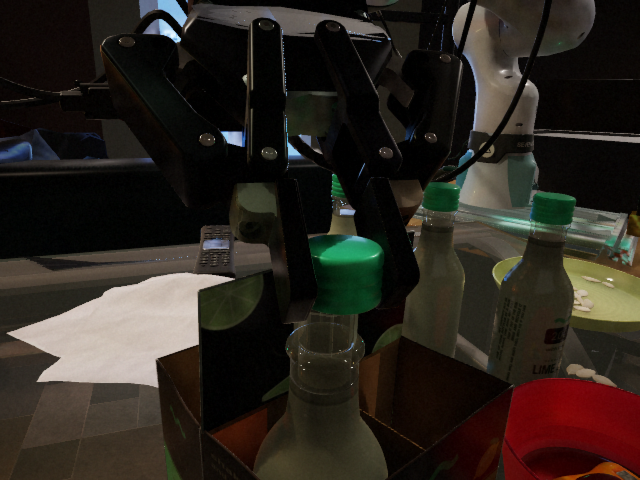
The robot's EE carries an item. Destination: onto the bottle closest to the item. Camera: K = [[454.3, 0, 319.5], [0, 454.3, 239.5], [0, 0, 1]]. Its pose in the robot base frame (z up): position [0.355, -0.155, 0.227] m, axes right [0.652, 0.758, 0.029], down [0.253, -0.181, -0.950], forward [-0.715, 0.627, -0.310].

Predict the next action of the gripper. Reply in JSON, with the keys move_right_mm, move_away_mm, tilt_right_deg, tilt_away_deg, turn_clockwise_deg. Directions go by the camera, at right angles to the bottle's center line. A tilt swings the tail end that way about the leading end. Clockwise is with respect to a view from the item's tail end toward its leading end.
{"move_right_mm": -3.6, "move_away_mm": 1.4, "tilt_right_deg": 0, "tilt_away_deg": 0, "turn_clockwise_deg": 0}
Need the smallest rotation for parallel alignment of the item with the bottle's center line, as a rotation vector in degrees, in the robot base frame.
[0, 0, 0]
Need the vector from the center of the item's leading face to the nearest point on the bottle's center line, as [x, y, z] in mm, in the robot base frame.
[-3.5, -1.7, 0.0]
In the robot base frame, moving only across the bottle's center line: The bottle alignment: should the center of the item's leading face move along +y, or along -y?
-y
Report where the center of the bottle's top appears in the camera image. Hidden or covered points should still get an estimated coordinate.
(326,301)
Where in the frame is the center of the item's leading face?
(338,297)
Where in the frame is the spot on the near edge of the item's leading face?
(338,316)
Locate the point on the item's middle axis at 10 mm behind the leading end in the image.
(340,267)
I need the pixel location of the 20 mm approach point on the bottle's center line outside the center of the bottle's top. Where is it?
(329,241)
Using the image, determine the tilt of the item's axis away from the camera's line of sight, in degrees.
65
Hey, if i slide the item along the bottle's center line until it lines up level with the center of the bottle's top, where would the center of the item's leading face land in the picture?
(338,304)
